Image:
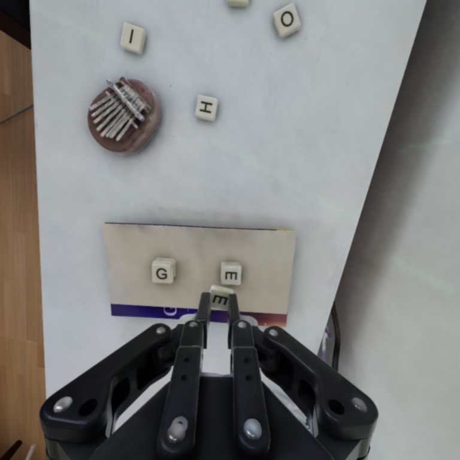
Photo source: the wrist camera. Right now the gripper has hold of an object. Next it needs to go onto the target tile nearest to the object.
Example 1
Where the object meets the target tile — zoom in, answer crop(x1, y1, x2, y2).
crop(170, 220, 270, 320)
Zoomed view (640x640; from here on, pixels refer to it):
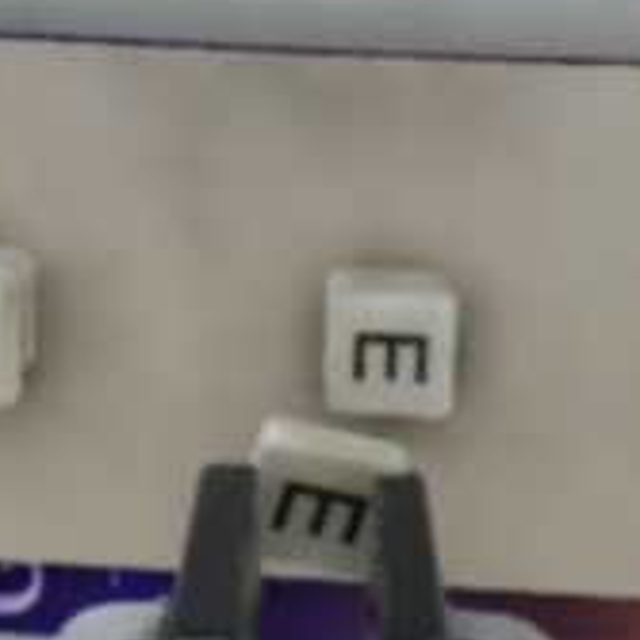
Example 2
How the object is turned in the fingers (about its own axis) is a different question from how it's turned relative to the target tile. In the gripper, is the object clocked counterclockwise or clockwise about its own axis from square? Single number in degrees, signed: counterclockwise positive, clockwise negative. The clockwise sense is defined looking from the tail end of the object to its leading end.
-13
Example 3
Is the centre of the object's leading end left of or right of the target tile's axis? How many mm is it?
Left, 7 mm
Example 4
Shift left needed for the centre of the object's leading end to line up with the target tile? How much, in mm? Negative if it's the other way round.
-7
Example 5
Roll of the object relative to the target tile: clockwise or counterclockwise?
Clockwise
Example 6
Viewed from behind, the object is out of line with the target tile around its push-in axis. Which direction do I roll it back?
Counterclockwise
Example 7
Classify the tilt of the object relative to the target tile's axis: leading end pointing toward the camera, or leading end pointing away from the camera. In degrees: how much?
Toward, 9 degrees
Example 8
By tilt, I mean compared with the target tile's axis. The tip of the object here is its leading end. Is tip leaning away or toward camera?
toward
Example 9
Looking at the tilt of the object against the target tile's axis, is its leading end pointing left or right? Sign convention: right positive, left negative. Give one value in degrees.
-5
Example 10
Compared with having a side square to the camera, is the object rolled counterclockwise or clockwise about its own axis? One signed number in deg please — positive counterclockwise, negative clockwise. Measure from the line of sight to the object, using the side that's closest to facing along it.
-14
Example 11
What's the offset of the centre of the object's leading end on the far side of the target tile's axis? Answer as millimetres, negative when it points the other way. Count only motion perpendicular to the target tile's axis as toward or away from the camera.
7
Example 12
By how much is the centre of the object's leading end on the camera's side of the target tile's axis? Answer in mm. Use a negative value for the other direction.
-7
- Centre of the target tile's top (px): [389, 358]
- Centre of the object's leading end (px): [318, 486]
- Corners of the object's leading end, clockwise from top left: [265, 412], [408, 445], [367, 557], [229, 527]
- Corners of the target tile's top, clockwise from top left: [327, 295], [456, 301], [451, 420], [324, 413]
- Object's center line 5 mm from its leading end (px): [317, 513]
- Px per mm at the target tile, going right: 6.6
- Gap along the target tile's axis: 27 mm
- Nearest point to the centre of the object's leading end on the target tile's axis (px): [380, 448]
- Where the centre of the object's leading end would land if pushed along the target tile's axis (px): [335, 392]
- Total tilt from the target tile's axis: 11 degrees
